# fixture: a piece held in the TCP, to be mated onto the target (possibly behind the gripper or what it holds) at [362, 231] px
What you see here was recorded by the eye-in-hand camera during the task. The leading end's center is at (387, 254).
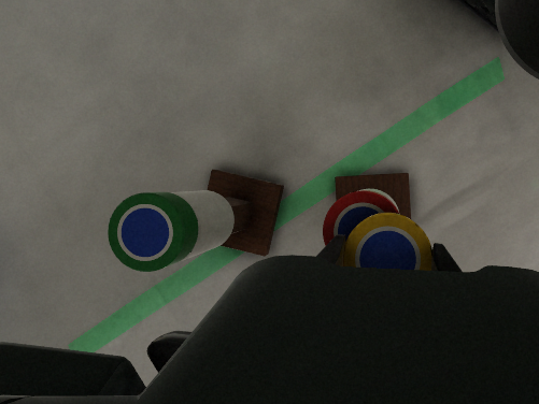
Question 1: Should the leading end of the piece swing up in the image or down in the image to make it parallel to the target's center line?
up
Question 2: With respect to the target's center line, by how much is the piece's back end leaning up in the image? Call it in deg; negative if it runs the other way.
+4
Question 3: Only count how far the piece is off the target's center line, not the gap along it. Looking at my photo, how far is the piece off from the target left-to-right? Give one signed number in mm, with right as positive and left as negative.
+12.3 mm
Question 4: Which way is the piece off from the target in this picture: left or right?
right
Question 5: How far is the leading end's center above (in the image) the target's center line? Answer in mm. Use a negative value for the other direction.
-10.2
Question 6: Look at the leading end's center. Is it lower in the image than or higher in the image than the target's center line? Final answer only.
lower
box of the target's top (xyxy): [322, 191, 403, 272]
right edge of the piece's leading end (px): (429, 254)
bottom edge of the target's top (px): (362, 273)
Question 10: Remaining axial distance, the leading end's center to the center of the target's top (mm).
Can't tell exactly when looking along the axis: roughly 0 to 8 mm. A side view would help.
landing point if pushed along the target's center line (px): (387, 252)
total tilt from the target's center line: 4 degrees
